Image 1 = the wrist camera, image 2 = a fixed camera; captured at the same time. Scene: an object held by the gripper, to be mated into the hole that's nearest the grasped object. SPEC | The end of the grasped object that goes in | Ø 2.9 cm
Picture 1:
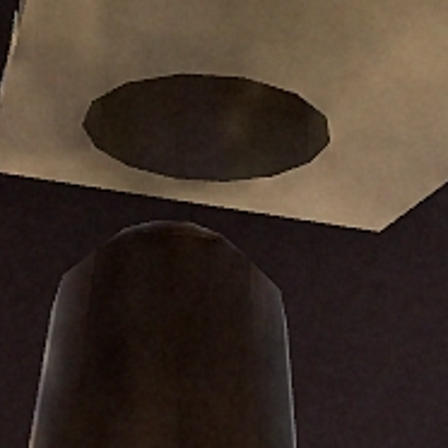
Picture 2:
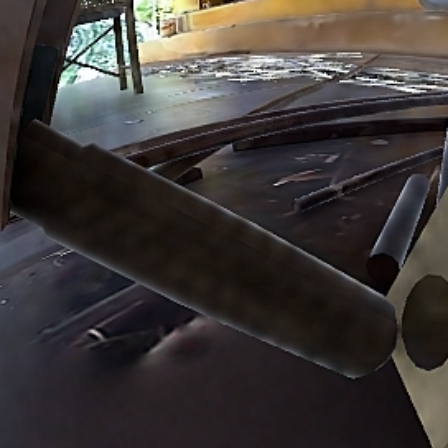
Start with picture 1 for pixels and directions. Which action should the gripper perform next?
Swing the object's rear end 21° away from the camera, pivoting on its leading end. Move the object 3.8 mm right and 11.0 mm toward the camera. Then push it straight in.
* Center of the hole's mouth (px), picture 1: [205, 133]
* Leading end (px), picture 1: [170, 273]
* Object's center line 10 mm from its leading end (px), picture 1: [167, 346]
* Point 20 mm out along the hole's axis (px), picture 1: [200, 297]
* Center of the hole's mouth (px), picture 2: [428, 322]
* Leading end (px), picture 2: [376, 341]
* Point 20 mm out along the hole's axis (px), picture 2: [376, 318]
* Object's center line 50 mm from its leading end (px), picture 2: [249, 279]
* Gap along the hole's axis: 14.4 mm
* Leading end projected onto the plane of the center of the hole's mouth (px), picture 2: [412, 343]
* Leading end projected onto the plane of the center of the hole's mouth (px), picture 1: [176, 165]
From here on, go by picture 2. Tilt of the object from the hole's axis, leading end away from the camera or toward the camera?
Away
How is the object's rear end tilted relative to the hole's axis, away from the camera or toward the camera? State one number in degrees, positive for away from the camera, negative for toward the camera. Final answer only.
-11
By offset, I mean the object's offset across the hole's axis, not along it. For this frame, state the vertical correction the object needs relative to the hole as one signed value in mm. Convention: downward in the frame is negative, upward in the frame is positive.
+7.7 mm
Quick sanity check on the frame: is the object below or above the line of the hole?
Below
